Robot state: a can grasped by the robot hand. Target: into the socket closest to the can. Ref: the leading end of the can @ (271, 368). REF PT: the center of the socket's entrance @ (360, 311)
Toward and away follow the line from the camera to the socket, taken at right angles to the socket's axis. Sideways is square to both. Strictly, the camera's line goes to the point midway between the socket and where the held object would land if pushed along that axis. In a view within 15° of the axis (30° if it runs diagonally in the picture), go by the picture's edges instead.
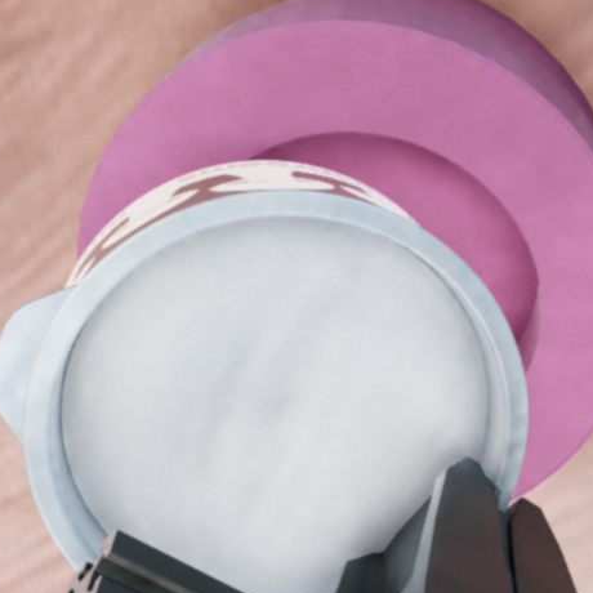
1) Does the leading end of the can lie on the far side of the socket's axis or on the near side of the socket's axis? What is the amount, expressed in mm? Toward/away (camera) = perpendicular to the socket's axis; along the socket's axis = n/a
Near side, 1.6 mm
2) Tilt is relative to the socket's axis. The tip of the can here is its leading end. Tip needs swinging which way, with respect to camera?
Toward the camera.
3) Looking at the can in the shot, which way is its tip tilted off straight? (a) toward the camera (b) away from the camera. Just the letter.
b
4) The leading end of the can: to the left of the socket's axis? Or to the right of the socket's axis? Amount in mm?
Left, 11.3 mm
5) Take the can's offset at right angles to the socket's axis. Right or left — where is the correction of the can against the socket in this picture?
Right
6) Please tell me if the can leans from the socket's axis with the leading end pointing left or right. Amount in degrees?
Left, 11 degrees
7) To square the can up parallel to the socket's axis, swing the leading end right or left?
Right
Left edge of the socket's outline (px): (180, 251)
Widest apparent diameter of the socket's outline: 368 px
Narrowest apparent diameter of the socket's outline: 325 px
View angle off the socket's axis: 26 degrees
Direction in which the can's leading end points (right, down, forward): [-0.26, -0.35, 0.90]
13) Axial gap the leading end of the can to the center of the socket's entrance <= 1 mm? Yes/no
No
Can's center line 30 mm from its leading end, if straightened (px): (232, 471)
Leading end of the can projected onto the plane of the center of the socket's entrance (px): (303, 283)
